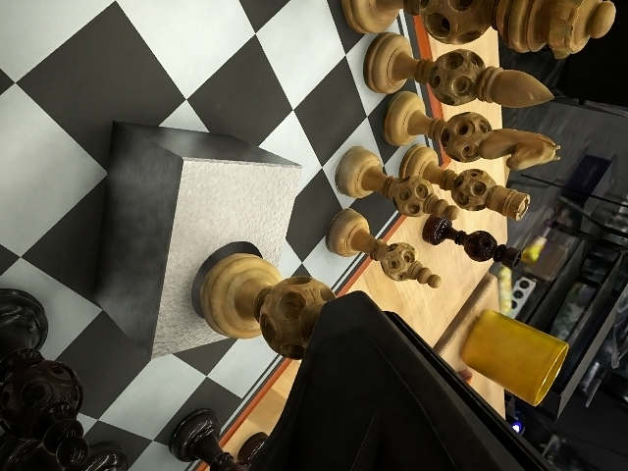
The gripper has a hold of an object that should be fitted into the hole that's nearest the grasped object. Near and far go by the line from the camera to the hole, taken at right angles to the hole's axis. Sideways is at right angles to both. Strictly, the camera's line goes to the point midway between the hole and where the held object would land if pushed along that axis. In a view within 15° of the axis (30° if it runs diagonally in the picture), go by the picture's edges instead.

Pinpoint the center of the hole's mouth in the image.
[229, 281]
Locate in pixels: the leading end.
[239, 295]
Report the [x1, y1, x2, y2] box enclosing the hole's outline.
[191, 241, 263, 320]
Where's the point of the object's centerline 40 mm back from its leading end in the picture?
[297, 313]
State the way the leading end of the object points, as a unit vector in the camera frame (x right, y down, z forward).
[-0.52, -0.01, 0.85]
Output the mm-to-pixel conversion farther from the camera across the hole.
2.0
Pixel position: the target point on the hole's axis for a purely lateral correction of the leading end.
[241, 290]
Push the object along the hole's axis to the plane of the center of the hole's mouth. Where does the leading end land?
[227, 285]
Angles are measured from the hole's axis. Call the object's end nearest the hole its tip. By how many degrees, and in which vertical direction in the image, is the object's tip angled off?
8° down
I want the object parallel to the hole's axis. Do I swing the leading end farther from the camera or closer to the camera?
Closer
